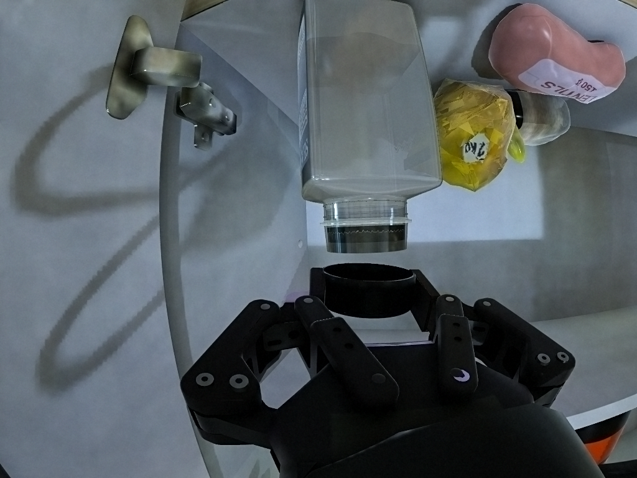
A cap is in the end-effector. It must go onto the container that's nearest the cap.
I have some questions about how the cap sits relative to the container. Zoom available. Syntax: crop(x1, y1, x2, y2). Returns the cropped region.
crop(280, 180, 450, 350)
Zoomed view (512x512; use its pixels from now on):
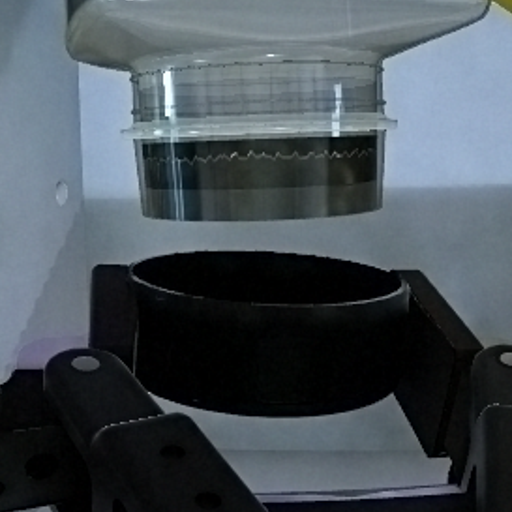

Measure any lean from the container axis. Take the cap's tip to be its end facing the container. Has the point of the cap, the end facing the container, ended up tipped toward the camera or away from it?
Toward the camera

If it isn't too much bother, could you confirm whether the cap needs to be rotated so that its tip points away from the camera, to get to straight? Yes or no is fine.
Yes

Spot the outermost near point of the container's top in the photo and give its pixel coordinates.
(262, 221)

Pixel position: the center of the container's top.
(262, 210)

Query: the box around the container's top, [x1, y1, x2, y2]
[141, 201, 383, 222]

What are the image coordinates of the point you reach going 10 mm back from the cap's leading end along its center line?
(263, 324)

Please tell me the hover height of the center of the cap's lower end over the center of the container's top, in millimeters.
11.3

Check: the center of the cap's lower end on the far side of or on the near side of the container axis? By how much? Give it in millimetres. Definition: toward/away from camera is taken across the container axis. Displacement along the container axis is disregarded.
Hard to tell from this view: probably between 28.0 mm to the near side and 8.0 mm to the near side. A closer look or another angle would help.

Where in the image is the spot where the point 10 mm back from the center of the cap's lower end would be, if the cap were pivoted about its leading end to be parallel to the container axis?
(268, 325)

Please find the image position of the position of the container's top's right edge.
(382, 206)

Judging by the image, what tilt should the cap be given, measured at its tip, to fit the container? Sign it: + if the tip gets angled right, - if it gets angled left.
-5°

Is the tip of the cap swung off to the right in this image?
Yes.

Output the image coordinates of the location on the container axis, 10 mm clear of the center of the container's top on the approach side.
(263, 259)

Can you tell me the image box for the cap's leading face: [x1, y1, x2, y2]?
[124, 249, 410, 307]

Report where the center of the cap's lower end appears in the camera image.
(267, 273)

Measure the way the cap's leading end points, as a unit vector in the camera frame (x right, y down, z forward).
[0.03, -1.00, -0.08]
